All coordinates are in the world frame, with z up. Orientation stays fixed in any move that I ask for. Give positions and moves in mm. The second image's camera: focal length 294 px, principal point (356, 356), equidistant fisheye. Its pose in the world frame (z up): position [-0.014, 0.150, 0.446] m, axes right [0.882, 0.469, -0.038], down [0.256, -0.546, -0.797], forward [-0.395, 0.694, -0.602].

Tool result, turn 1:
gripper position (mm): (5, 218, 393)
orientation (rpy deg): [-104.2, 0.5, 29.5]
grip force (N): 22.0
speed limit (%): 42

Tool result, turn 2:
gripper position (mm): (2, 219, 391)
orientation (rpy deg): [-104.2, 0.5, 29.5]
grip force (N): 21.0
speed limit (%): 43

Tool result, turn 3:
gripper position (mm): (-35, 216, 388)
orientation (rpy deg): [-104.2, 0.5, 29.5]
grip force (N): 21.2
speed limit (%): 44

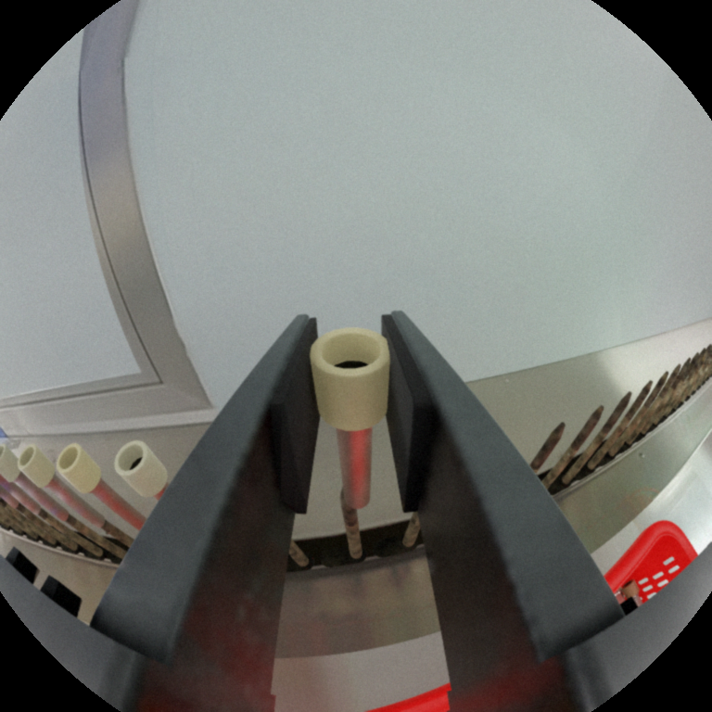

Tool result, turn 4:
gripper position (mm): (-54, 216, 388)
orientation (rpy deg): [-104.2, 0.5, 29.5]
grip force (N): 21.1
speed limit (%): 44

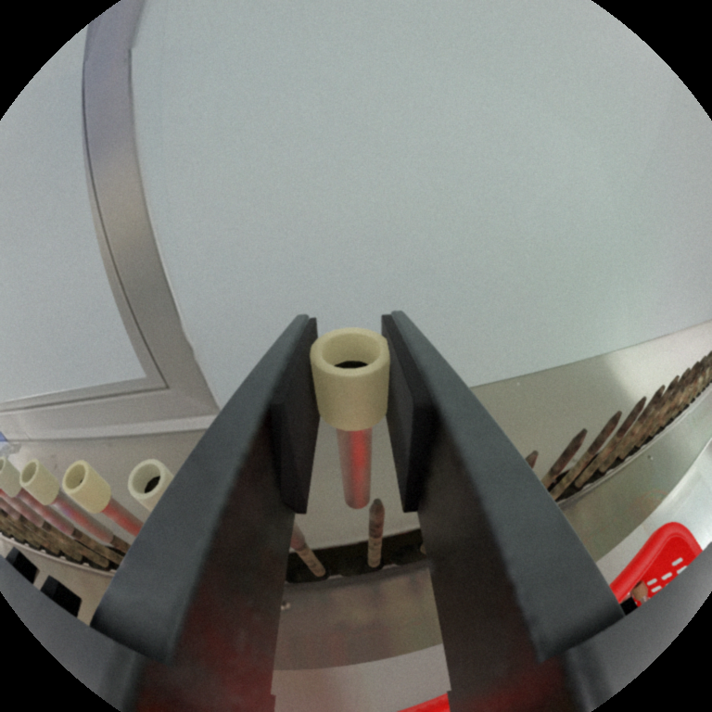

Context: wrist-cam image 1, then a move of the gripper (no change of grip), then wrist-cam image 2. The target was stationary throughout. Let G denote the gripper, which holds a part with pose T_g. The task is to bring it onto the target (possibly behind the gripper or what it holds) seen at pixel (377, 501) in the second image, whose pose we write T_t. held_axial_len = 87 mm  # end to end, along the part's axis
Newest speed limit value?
44%
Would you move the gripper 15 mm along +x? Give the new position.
(-39, 216, 388)
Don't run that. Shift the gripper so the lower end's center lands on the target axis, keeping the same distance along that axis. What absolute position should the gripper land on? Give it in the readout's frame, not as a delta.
(-47, 224, 388)
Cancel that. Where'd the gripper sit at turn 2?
(2, 219, 391)
